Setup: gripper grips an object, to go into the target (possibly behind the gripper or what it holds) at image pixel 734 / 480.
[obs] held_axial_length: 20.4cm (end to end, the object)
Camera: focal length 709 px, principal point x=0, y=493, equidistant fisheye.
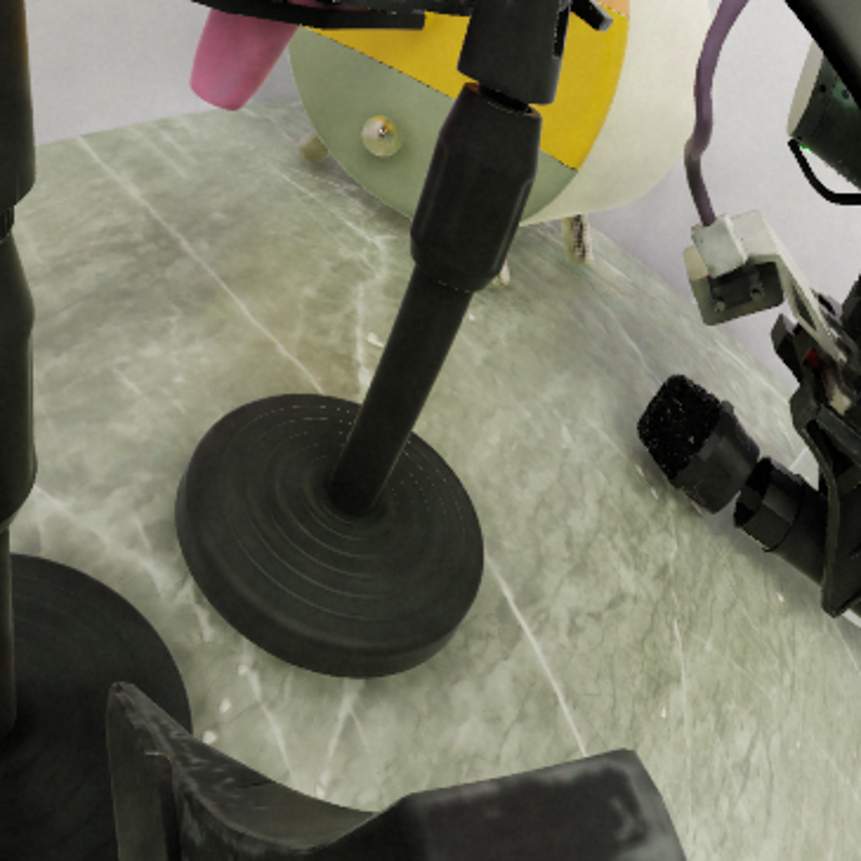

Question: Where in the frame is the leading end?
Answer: x=752, y=492
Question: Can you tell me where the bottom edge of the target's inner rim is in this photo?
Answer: x=710, y=513
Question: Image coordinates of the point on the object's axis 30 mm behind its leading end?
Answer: x=794, y=521
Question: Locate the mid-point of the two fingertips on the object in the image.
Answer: x=816, y=571
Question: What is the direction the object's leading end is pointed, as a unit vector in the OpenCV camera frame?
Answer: [-0.72, -0.45, 0.53]
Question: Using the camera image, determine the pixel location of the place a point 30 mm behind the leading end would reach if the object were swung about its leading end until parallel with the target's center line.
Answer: x=789, y=535
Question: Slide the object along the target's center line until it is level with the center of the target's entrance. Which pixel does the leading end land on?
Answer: x=738, y=477
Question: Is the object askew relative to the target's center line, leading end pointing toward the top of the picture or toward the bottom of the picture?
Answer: down
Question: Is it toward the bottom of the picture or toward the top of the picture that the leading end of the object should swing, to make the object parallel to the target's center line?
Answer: up
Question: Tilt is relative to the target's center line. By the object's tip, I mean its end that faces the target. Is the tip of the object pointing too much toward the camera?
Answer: Yes
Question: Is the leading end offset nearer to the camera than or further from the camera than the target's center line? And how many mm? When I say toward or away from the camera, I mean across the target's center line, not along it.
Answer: Hard to tell from this view: somewhere between 16.0 mm nearer and 7.0 mm further. A closer look or another angle would help.
